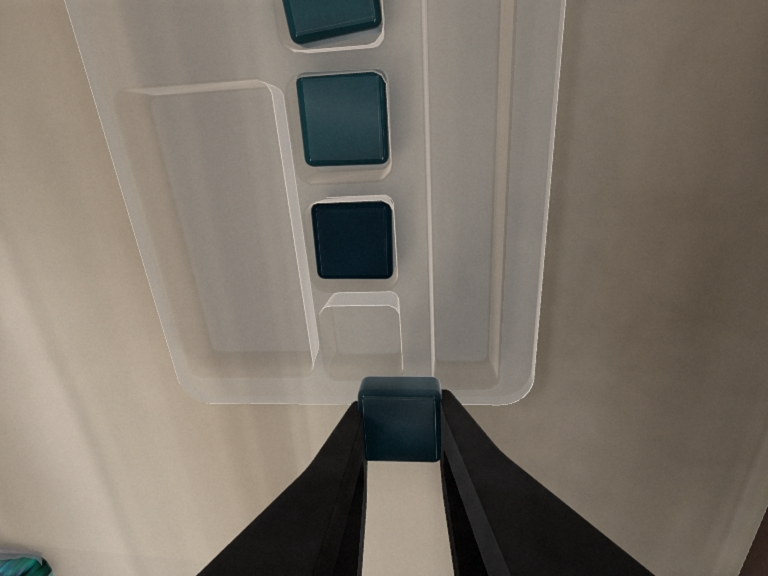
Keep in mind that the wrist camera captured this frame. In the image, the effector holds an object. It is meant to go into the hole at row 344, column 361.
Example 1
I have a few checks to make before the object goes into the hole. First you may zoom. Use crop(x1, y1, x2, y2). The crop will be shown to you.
crop(270, 200, 540, 470)
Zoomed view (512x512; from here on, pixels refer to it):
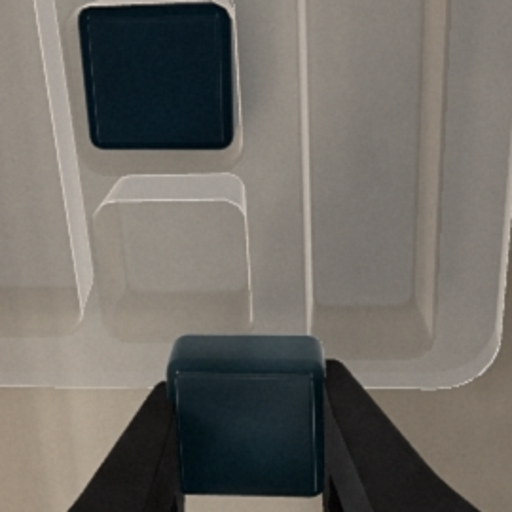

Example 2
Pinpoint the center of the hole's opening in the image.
[172, 274]

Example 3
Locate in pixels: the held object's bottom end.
[249, 393]

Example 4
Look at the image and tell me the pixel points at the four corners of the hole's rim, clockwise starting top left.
[87, 203], [245, 200], [253, 341], [106, 342]

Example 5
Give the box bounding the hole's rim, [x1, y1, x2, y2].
[87, 200, 253, 342]

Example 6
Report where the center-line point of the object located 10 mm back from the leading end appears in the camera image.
[245, 437]

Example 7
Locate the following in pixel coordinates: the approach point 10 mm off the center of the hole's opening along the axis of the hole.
[162, 313]

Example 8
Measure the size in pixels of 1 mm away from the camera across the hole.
6.0

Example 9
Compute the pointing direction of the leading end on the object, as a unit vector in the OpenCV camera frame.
[0.09, -0.30, 0.95]

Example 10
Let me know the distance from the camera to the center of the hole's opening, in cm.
11.7 cm

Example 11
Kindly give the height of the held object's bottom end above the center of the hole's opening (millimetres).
8 mm

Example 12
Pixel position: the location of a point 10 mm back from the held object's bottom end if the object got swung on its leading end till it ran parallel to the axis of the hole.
[245, 443]

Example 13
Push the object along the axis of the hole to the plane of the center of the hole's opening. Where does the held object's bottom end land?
[252, 357]

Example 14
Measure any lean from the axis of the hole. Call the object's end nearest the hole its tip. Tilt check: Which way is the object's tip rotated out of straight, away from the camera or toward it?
The tip is rotated 6° away from the camera.

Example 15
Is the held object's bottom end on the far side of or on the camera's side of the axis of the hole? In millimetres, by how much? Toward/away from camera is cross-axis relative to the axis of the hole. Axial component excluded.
Far side, 12 mm

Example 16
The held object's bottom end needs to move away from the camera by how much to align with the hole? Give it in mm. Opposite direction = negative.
-12

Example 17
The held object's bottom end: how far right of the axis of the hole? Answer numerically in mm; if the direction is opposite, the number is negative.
14

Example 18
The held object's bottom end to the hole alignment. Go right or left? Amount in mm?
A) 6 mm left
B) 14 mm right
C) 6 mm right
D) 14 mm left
D
